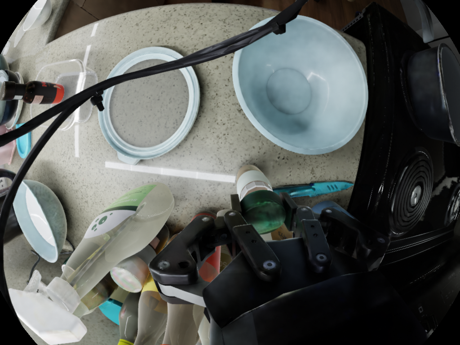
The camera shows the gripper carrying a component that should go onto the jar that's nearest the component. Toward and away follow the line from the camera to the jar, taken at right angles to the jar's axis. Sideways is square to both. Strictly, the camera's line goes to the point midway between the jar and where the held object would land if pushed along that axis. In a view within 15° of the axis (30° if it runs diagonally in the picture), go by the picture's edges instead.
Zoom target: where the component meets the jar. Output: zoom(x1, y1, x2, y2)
zoom(210, 140, 310, 240)
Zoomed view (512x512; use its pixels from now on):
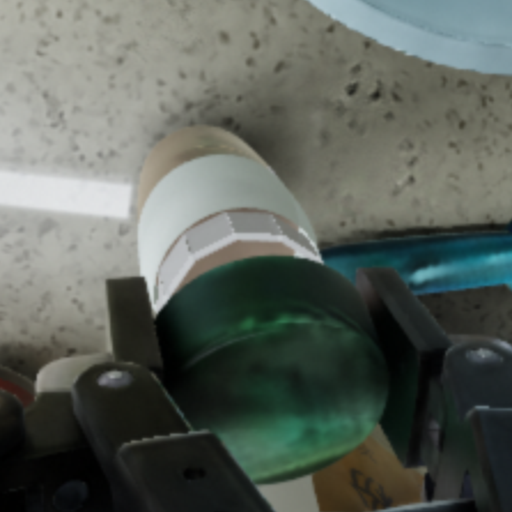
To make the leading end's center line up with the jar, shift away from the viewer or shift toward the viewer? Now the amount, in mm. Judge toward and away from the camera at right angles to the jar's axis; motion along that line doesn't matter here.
2.0 mm away
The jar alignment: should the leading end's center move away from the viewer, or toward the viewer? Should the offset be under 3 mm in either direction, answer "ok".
ok
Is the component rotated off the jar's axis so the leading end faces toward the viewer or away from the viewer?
Toward
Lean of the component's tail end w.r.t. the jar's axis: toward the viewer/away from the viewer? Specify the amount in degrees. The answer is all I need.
19 degrees away
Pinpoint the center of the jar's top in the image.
(250, 319)
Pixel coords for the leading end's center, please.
(258, 343)
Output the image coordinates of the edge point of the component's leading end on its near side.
(222, 261)
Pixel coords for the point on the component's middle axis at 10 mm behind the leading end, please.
(267, 383)
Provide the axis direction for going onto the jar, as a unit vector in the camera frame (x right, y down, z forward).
[0.00, -0.24, 0.97]
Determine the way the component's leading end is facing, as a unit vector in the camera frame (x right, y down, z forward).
[-0.03, -0.54, 0.84]
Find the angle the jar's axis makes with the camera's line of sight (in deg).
25
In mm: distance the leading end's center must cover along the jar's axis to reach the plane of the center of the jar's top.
15.2 mm
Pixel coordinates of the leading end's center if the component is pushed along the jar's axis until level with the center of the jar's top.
(245, 311)
